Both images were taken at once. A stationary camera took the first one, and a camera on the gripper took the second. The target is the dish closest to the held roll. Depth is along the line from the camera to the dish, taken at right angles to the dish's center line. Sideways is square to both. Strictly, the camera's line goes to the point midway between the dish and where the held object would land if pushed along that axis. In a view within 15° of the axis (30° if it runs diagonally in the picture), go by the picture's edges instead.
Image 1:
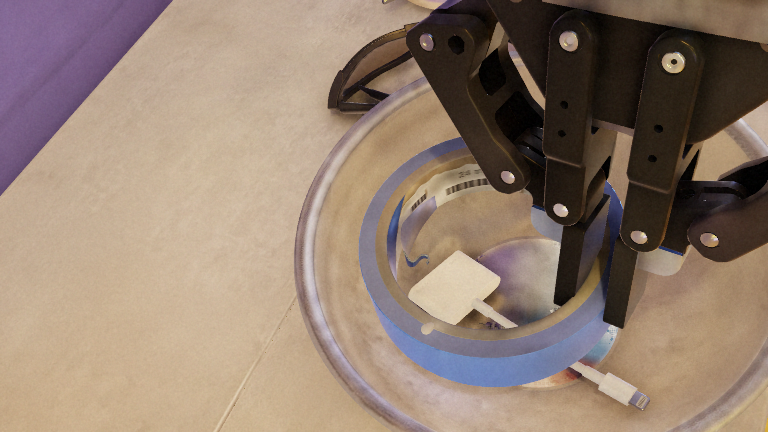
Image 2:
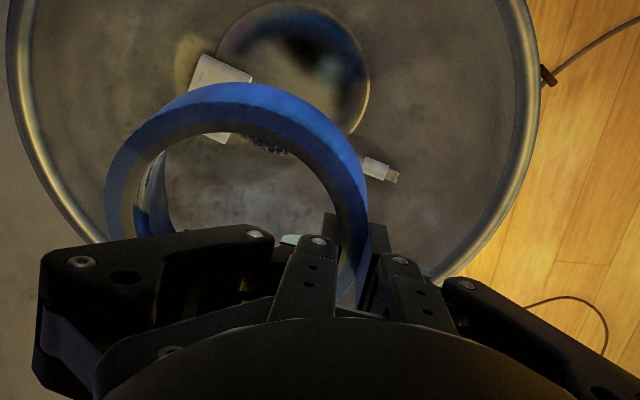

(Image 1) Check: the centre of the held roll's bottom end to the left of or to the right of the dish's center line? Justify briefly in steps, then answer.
Leading end at [492, 268], dish at [532, 222]
Gap along the axis ≈ 1.2 mm
Pushed straight in, it lands at [493, 270]
Its miss has a component of 42.0 px to the left
Scale that way ≈ 2.59 px/mm
Offset = 42.0 / 2.59 = 16.2 mm
Answer: Left

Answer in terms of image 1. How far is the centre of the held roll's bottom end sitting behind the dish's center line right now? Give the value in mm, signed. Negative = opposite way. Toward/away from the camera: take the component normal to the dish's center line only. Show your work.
Image 1: leading end at [492, 268], dish at [532, 222]
Image 2: leading end at [248, 199], dish at [267, 140]
Let g be the gap along the axis, d the offset away from image 1's camera, and s the offset to the right in image 1
s ≈ -16.2 mm
In image 1 it looks -17.6 mm out along the axis: 0.56 g + 0.83 d + 0.04 s = -17.6
In image 2 it looks 24.8 mm out along the axis: 0.41 g - 0.68 d - 0.61 s = 24.8
Solving: g = 1.2 mm, d = -21.2 mm
Answer: -21.2

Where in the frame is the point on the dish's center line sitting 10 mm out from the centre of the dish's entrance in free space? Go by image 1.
[532, 207]

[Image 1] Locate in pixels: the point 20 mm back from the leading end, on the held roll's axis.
[490, 240]

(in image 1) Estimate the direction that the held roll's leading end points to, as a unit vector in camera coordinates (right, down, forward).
[0.17, 0.57, 0.80]

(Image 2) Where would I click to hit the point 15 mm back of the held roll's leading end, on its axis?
[240, 218]

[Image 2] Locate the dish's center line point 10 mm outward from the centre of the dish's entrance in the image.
[263, 151]

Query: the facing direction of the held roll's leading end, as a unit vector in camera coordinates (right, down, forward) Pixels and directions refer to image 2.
[0.06, -0.48, 0.87]

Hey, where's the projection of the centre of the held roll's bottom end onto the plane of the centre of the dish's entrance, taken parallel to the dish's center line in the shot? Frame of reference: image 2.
[249, 198]
